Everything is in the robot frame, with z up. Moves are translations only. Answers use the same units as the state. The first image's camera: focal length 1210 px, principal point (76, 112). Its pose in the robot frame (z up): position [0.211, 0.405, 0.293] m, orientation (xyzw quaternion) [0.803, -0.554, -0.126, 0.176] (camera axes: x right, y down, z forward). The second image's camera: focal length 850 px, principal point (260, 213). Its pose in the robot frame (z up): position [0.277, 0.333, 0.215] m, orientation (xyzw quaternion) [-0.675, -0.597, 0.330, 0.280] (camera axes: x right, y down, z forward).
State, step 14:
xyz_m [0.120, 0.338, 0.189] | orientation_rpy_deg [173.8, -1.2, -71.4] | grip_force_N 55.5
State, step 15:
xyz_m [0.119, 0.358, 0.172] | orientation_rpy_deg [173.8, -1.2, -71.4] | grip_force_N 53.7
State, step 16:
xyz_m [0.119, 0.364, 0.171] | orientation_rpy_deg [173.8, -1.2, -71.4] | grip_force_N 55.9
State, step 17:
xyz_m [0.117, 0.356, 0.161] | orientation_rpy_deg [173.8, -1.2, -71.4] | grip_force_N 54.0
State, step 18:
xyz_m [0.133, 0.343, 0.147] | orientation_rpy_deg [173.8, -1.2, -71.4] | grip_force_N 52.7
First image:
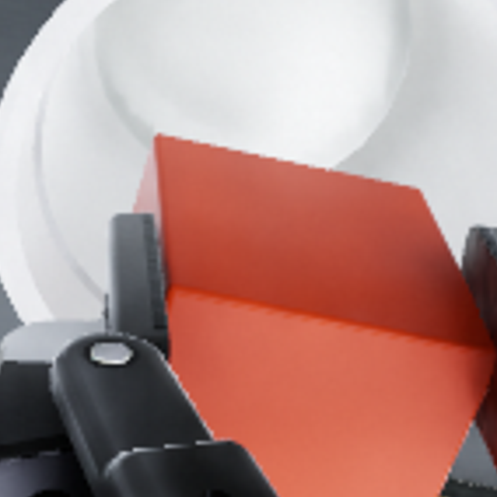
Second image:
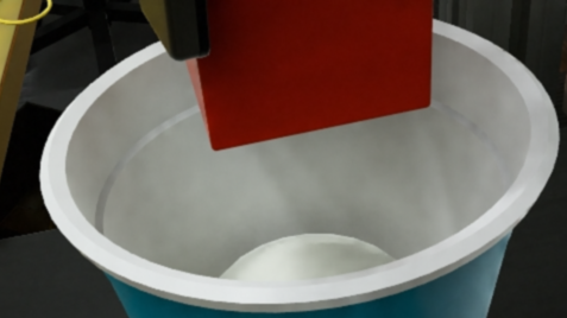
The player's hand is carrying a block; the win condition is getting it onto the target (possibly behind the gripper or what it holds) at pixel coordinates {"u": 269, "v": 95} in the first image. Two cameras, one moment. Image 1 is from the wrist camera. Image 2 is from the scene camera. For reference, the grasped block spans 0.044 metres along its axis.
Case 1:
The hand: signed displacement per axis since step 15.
[0.014, -0.015, -0.025]
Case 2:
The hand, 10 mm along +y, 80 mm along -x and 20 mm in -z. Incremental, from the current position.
[-0.080, 0.010, -0.020]
